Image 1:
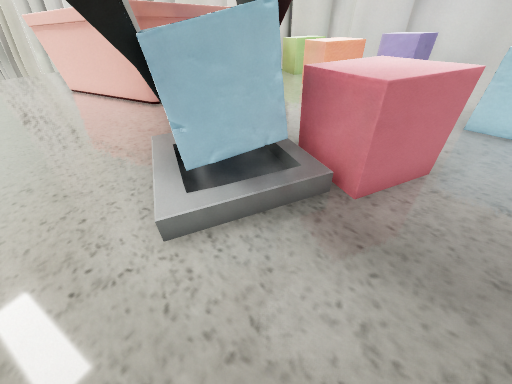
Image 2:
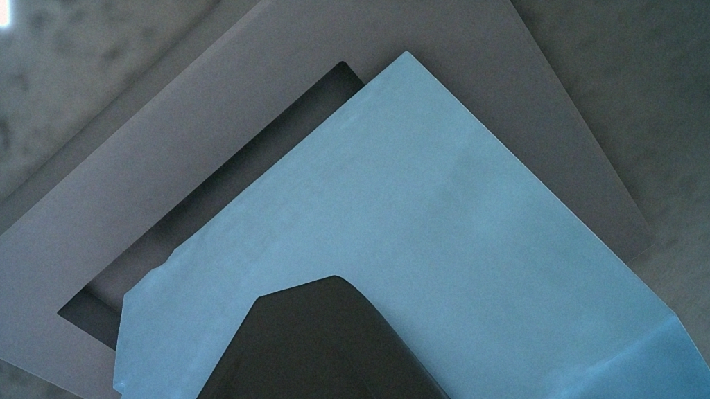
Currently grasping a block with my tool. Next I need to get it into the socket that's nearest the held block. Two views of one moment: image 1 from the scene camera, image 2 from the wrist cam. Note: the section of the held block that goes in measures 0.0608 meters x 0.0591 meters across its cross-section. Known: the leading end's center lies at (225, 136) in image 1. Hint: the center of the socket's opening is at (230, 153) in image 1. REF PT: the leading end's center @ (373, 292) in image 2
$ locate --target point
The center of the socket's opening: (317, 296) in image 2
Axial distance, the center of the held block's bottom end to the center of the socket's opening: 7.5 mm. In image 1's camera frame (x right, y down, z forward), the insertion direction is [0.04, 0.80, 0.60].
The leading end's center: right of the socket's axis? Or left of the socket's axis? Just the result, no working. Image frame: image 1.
left

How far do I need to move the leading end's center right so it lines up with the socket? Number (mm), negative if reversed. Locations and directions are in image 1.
2

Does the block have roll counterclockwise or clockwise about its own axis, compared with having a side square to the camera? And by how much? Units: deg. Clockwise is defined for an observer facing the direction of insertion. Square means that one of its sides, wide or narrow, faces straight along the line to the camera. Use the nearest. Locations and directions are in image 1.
counterclockwise, 9 degrees

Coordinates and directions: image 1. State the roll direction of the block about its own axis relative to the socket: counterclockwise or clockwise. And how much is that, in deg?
clockwise, 1 degree

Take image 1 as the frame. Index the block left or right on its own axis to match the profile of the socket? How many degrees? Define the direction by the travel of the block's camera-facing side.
right, 1 degree

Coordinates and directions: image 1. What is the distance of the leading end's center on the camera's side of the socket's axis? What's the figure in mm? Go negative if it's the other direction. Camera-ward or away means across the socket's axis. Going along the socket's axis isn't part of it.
-10

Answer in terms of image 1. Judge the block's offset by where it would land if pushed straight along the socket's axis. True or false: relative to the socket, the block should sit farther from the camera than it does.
False

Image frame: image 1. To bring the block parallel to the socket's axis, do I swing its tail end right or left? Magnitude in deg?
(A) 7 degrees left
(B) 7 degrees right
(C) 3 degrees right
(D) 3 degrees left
B

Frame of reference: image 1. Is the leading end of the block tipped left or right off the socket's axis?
right

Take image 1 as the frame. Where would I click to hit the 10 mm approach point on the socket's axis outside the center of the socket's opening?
(228, 138)

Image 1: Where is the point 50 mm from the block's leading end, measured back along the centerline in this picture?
(201, 45)

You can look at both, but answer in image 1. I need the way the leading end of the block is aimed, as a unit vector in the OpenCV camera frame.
[0.16, 0.77, 0.62]

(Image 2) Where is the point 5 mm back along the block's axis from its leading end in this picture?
(379, 310)

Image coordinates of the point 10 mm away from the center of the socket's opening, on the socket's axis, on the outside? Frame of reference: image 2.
(329, 335)

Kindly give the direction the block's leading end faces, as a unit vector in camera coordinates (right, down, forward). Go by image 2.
[-0.19, -0.46, 0.87]

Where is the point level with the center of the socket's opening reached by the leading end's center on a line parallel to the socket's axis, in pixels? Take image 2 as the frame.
(362, 265)

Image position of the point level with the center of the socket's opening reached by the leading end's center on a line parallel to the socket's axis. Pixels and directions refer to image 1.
(226, 147)

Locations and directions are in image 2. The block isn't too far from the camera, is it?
No, it isn't.

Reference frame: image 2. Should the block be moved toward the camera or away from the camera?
away from the camera
